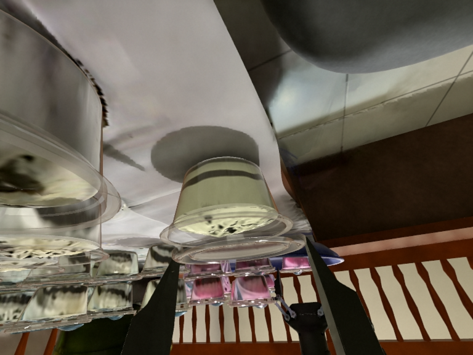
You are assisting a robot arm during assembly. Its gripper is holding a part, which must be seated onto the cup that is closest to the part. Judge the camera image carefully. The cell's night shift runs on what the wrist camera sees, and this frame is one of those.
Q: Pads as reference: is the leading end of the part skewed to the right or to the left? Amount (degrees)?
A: Can't tell exactly from this view: somewhere between 26° left and 8° right. A closer look or another angle would help.

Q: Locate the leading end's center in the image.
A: [239, 247]

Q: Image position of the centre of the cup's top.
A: [228, 235]

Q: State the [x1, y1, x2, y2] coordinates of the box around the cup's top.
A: [158, 215, 293, 247]

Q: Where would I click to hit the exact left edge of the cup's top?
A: [162, 242]

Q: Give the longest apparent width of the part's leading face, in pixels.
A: 135 px

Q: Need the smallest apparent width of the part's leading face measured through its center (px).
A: 23 px

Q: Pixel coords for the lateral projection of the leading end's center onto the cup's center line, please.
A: [229, 247]

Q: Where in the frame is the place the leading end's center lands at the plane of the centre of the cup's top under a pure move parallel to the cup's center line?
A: [238, 236]
